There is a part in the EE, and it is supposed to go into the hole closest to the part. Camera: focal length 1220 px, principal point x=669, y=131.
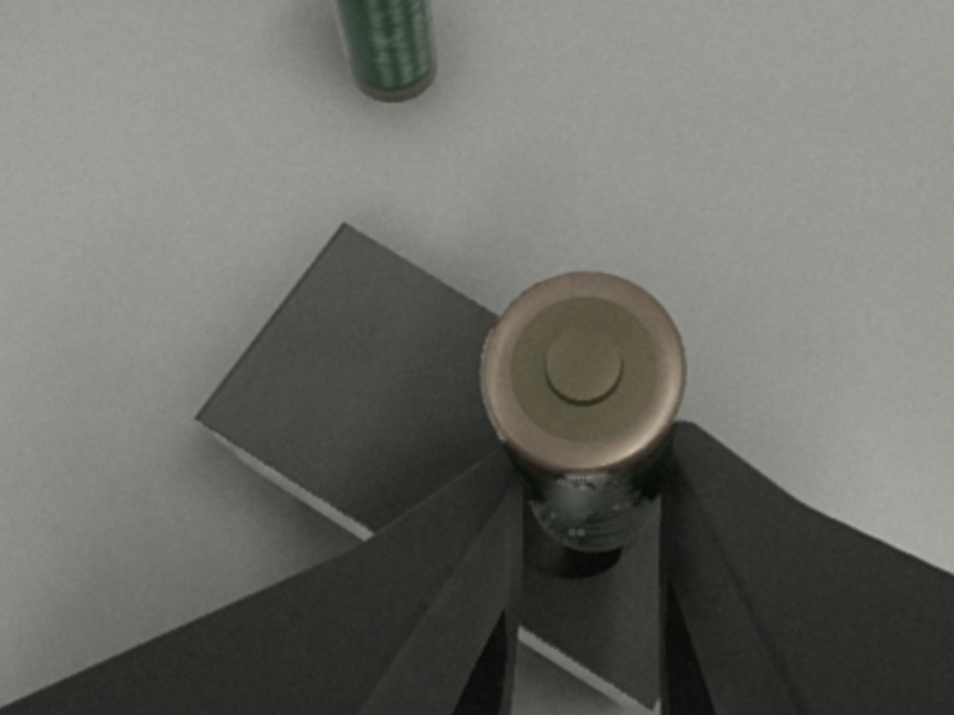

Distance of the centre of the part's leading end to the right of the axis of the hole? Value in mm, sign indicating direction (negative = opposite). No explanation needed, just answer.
1.8
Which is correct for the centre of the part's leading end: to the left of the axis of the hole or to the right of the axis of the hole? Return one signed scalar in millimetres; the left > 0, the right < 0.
-1.8
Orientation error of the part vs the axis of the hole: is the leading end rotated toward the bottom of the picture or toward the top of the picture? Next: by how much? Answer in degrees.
0 deg
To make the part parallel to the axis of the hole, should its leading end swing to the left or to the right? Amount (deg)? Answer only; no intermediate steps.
left, 5 deg
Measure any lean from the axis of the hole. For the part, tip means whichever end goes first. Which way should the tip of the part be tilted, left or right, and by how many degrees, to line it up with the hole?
Left, 5 degrees
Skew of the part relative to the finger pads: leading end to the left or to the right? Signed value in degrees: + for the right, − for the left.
0
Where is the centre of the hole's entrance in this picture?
x=573, y=498
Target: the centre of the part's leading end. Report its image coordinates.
x=595, y=481
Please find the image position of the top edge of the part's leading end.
x=597, y=413
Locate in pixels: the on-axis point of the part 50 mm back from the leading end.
x=583, y=363
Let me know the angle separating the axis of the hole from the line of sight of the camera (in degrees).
8 deg
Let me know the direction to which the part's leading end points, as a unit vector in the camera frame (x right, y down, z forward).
[-0.04, 0.42, 0.91]
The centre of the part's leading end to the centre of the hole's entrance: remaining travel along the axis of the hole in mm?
Hard to tell when looking along the axis: probably 0 to 15 mm. A look from the side would settle it.
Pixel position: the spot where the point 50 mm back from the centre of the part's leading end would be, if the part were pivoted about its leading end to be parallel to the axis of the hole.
x=644, y=369
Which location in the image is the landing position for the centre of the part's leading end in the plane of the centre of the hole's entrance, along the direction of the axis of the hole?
x=588, y=497
